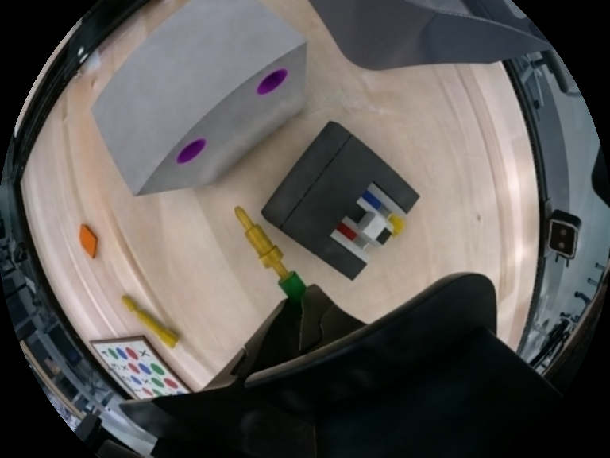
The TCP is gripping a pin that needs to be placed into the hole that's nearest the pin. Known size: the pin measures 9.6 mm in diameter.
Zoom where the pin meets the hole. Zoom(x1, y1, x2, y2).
zoom(120, 120, 320, 320)
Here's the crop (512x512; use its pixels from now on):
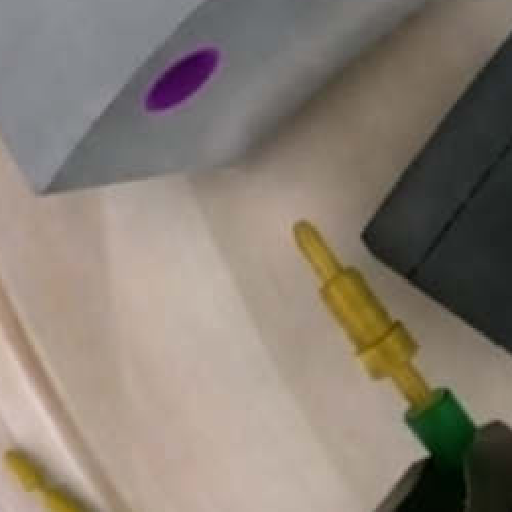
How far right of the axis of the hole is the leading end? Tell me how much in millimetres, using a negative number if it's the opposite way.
0.6
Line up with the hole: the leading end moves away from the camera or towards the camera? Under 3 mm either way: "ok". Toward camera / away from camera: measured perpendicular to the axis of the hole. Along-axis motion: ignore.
Towards
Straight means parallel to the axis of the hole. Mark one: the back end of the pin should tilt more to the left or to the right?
right
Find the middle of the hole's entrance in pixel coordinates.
(183, 80)
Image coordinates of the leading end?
(297, 223)
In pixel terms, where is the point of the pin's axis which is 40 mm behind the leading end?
(438, 420)
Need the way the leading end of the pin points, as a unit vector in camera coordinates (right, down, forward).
[-0.55, -0.82, -0.16]
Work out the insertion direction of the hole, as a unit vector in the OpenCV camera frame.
[-0.62, -0.76, -0.20]
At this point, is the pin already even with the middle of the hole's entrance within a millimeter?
No
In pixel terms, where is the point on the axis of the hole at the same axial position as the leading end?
(291, 222)
